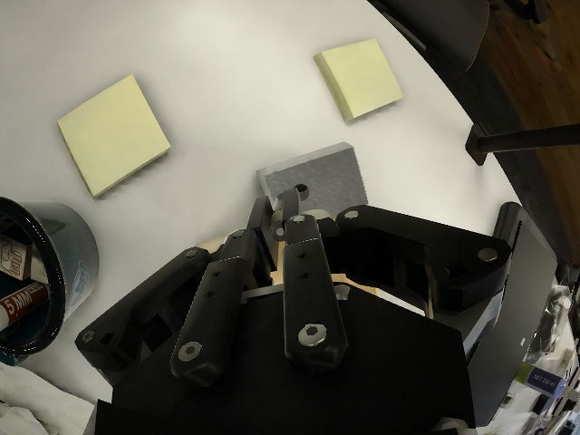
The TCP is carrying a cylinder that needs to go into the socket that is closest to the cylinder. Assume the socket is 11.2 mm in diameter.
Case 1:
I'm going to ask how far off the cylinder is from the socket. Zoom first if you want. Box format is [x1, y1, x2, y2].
[230, 140, 330, 240]
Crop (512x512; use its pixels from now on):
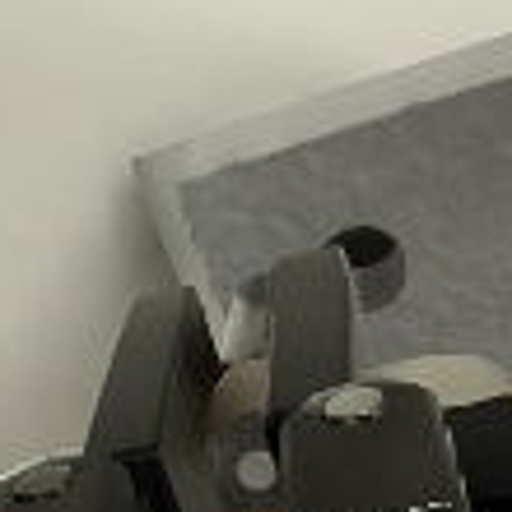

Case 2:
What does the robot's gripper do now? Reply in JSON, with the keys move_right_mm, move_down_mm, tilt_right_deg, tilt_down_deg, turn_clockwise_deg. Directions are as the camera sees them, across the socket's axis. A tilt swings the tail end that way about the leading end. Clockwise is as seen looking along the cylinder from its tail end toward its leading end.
{"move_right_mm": 9.8, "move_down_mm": -1.0, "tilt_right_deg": 0, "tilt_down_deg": -2, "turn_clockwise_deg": 0}
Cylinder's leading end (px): [277, 314]
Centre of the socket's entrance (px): [361, 270]
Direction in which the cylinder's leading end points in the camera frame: [0.02, -0.36, 0.93]
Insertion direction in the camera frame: [0.02, -0.33, 0.94]

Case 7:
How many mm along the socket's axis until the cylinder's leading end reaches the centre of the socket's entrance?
Can't tell exactly from nearly end-on: probably 13 to 33 mm. A side view would settle it.
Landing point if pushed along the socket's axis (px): [282, 277]
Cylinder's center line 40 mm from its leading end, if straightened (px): [260, 440]
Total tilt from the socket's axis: 2°
